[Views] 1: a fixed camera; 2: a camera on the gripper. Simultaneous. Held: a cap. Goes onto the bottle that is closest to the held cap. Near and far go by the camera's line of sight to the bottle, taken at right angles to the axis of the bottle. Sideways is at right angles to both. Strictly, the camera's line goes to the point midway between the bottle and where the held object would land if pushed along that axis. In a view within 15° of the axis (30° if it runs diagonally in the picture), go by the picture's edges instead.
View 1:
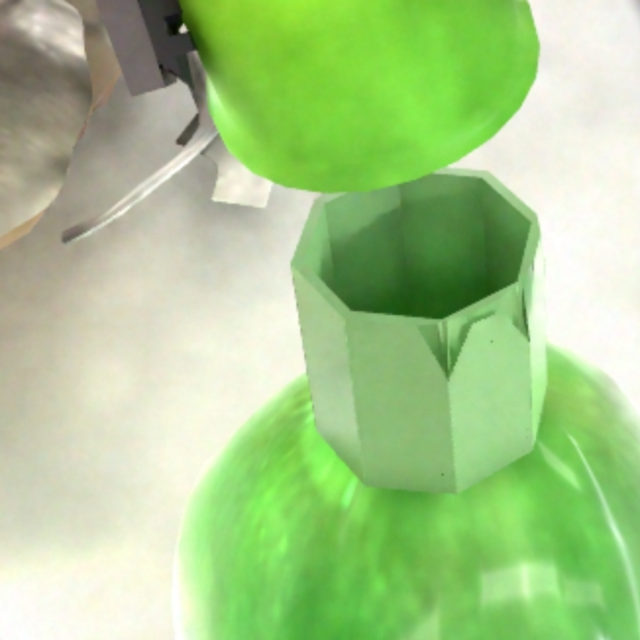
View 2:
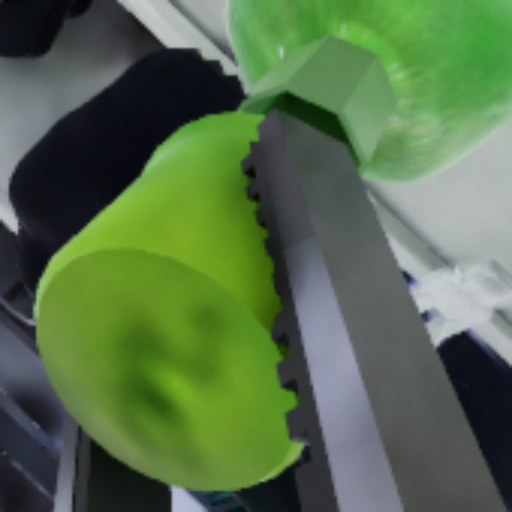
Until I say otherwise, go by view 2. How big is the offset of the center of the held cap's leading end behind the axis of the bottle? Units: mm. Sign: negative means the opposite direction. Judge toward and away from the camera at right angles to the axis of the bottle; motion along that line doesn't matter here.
-2.9

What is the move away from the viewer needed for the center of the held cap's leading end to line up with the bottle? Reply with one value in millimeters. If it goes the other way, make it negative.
+2.9

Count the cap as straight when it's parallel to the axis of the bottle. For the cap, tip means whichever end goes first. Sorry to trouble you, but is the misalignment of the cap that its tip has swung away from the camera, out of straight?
Yes
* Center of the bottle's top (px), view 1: (418, 241)
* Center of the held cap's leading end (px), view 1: (376, 76)
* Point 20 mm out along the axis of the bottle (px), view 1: (405, 108)
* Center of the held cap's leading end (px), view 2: (247, 220)
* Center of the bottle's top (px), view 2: (291, 154)
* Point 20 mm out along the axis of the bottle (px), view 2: (251, 211)
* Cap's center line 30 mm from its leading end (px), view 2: (149, 350)
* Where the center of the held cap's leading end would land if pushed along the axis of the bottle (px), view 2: (299, 145)
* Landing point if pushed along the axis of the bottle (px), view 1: (394, 247)

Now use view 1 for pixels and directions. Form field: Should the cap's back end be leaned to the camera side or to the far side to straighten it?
The back end should be leaned 4° to the far side.

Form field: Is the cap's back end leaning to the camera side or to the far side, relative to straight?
The back end leans 4° to the camera side.
